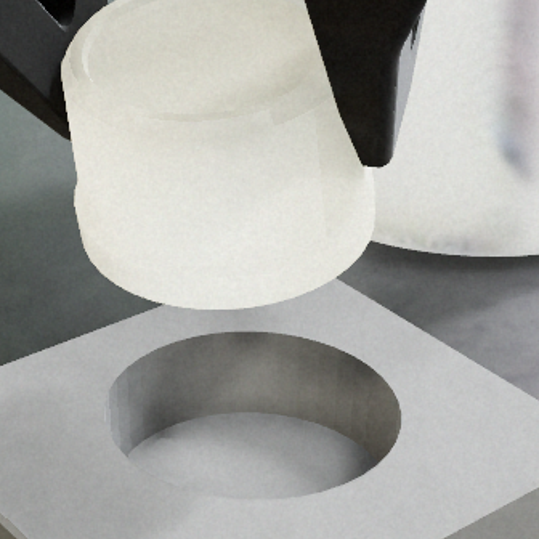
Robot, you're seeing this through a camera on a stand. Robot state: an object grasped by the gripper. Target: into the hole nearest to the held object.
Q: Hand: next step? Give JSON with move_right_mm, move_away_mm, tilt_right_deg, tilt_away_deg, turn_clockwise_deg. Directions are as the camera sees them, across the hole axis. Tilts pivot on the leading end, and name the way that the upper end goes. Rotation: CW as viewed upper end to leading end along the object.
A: {"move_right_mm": 3.6, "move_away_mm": -2.0, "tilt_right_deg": 6, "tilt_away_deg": 9, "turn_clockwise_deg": 0}
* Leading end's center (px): [227, 220]
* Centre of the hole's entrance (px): [253, 408]
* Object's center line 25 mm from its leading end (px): [206, 50]
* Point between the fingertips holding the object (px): [235, 115]
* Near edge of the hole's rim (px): [254, 501]
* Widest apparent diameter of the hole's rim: 297 px
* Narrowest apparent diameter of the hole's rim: 168 px
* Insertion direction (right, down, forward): [-0.03, 0.76, 0.65]
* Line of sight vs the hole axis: 56°
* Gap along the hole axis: 29.1 mm
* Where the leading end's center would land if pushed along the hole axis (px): [228, 401]
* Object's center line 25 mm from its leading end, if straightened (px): [226, 35]
